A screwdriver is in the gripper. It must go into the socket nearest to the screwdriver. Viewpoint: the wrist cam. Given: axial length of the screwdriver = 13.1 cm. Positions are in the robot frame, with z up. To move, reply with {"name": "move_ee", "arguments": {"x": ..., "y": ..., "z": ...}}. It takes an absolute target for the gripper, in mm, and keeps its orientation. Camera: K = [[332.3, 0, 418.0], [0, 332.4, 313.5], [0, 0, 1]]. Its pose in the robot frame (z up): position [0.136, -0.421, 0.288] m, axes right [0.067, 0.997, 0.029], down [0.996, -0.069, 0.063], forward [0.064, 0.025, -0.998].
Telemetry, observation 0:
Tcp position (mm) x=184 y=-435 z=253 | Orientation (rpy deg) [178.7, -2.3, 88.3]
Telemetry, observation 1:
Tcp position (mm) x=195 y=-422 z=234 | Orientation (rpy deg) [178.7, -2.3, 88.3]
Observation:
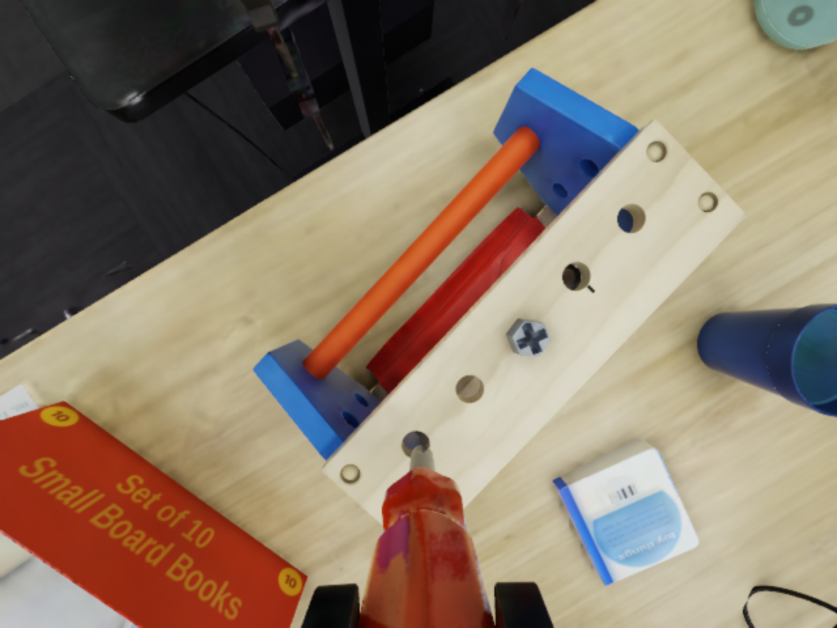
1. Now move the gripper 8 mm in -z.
{"name": "move_ee", "arguments": {"x": 195, "y": -422, "z": 226}}

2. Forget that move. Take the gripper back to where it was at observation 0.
{"name": "move_ee", "arguments": {"x": 184, "y": -435, "z": 253}}

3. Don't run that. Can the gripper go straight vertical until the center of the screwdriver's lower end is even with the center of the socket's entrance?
{"name": "move_ee", "arguments": {"x": 195, "y": -422, "z": 216}}
